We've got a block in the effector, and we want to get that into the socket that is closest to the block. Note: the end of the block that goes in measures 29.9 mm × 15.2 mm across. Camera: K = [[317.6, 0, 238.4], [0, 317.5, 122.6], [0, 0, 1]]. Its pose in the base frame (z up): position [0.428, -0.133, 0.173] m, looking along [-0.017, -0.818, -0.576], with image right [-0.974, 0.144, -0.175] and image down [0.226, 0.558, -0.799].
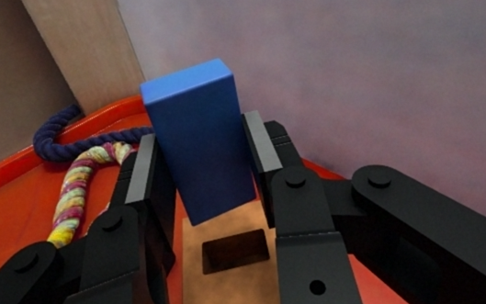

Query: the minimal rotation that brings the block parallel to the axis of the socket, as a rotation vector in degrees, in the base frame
[0, 0, 0]
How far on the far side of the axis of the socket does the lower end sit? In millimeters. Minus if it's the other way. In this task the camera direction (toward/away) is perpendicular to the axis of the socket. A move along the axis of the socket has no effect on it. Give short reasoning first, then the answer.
Lower end at (220,201), socket at (234,250)
Gap along the axis ≈ 29.2 mm
Pushed straight in, it lands at (233,240)
Its miss has a component of 10.1 px further from the camera
Scale that way ≈ 1.82 px/mm
Offset = 10.1 / 1.82 = 5.5 mm
Answer: 5.5
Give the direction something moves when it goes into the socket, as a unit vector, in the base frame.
[0.00, 0.00, -1.00]
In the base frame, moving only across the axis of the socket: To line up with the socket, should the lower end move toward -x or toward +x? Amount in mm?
0.0 mm
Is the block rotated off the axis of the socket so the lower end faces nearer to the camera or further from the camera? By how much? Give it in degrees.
0°
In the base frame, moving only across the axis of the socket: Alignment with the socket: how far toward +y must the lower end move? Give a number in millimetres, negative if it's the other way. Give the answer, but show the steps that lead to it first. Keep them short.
Move to the right ≈ -0.8 mm, along [-0.99, -0.14, 0.00]
Move further from the camera ≈ -5.6 mm, along [0.14, -0.99, 0.00]
y: -0.8 × -0.14 + -5.6 × -0.99 = 5.7 mm
Answer: 5.7
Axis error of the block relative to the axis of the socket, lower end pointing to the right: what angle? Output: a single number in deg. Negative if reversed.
0
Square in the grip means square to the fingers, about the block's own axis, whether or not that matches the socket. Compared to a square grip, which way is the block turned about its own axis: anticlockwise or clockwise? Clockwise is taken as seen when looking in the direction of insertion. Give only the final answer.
anticlockwise
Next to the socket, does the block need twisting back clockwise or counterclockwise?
clockwise
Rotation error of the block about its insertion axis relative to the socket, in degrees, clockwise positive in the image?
-14
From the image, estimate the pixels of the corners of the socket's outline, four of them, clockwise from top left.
(201,242), (263,228), (271,259), (202,275)
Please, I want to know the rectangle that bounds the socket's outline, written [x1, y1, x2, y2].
[201, 228, 271, 275]
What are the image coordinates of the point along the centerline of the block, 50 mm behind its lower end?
(190,105)
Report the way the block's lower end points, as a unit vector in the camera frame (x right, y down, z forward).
[0.17, 0.80, 0.57]
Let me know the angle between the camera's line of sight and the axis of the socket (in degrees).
34°
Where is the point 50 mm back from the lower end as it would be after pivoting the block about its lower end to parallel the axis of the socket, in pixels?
(190,105)
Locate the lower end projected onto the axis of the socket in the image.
(221,211)
